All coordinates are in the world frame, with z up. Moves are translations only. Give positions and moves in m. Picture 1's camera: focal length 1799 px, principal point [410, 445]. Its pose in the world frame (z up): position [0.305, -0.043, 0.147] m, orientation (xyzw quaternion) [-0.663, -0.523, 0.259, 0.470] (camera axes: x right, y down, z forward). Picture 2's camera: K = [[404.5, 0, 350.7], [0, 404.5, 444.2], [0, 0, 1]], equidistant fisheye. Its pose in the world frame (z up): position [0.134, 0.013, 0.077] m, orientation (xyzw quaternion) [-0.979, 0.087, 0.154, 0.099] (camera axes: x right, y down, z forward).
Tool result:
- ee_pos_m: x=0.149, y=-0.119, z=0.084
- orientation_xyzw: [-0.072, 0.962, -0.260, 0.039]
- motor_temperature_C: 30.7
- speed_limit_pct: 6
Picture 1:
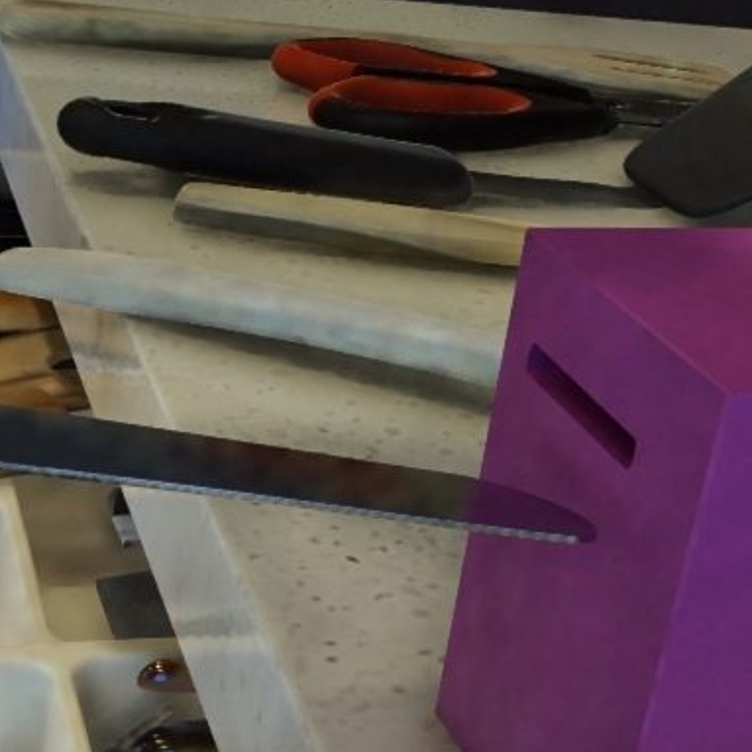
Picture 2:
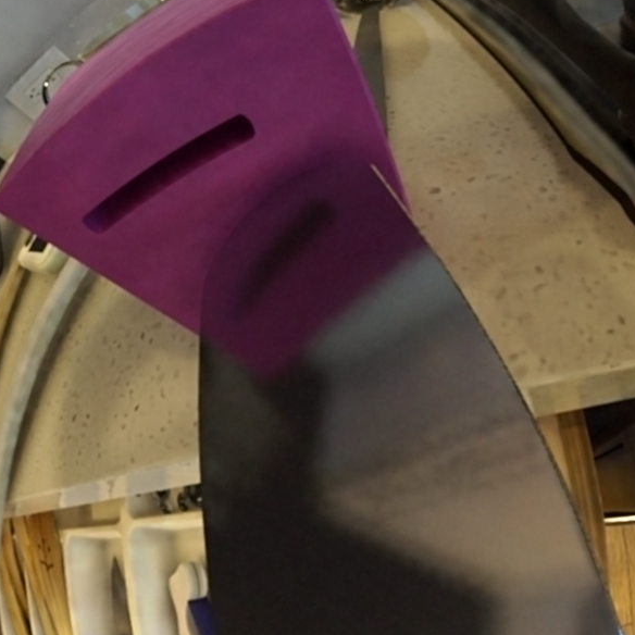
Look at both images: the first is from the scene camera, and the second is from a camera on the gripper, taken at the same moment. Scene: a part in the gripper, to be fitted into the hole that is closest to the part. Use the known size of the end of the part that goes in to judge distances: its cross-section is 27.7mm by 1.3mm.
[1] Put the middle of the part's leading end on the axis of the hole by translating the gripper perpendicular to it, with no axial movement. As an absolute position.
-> x=0.135, y=-0.120, z=0.093

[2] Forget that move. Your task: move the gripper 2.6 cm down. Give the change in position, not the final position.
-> x=0.000, y=0.000, z=-0.026
